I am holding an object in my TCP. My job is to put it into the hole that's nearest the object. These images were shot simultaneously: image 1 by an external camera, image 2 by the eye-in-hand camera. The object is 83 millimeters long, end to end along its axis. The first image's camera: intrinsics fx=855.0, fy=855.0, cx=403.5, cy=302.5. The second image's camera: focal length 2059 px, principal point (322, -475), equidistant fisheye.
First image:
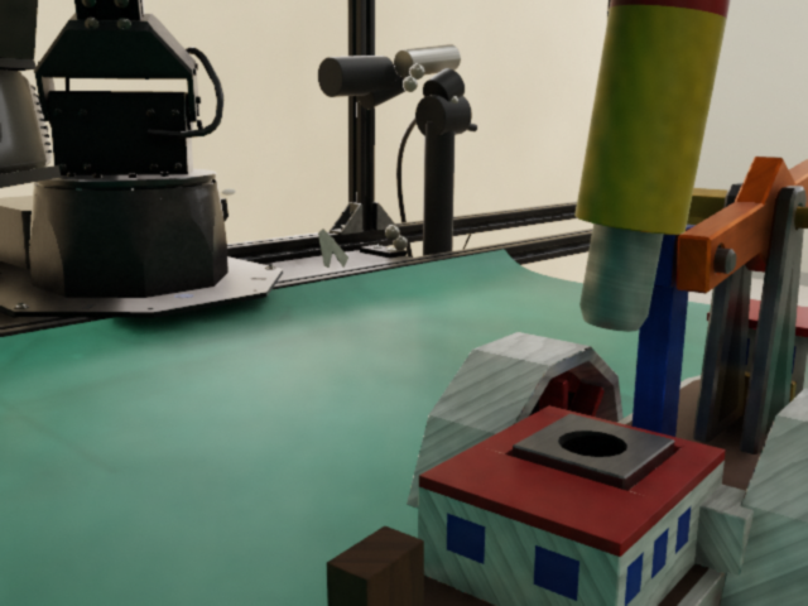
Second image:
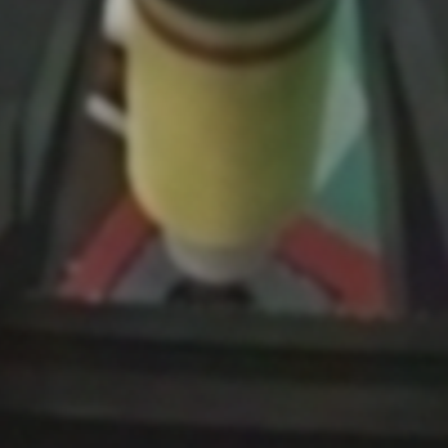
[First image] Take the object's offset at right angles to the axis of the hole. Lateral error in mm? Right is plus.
2.2 mm
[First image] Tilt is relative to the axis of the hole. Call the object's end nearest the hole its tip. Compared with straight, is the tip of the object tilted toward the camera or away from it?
The tip is tilted 2° toward the camera.
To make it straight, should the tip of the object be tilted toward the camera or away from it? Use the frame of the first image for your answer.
The tip should be tilted 2° away from the camera.
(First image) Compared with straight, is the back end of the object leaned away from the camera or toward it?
Away from the camera
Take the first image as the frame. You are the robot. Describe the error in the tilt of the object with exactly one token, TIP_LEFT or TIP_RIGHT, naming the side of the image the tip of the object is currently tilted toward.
TIP_LEFT
